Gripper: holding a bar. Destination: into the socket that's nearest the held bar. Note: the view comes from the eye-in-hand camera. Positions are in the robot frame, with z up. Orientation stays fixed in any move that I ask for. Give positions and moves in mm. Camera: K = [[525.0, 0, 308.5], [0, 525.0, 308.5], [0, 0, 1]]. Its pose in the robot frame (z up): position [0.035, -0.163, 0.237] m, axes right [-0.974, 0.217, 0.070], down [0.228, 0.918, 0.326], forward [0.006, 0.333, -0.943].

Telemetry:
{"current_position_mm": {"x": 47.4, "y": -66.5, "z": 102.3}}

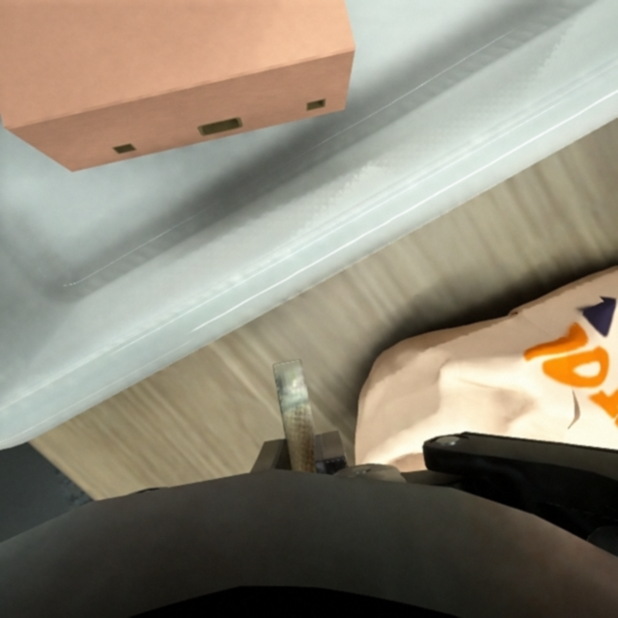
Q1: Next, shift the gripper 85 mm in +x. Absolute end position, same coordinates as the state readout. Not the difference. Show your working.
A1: Now at {"x": 47.4, "y": -66.5, "z": 102.3}
Move by {"x": 85.0, "y": 0.0, "z": 0.0}
x: 47.4 + 85.0 = 132.4
y: -66.5 + 0.0 = -66.5
z: 102.3 + 0.0 = 102.3
Answer: {"x": 132.4, "y": -66.5, "z": 102.3}

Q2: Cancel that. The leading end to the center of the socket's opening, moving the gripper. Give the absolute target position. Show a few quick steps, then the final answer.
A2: Now at {"x": 47.4, "y": -66.5, "z": 102.3}
Move by {"x": 3.4, "y": -71.6, "z": -25.2}
x: 47.4 + 3.4 = 50.8
y: -66.5 - 71.6 = -138.1
z: 102.3 - 25.2 = 77.1
Answer: {"x": 50.8, "y": -138.1, "z": 77.1}
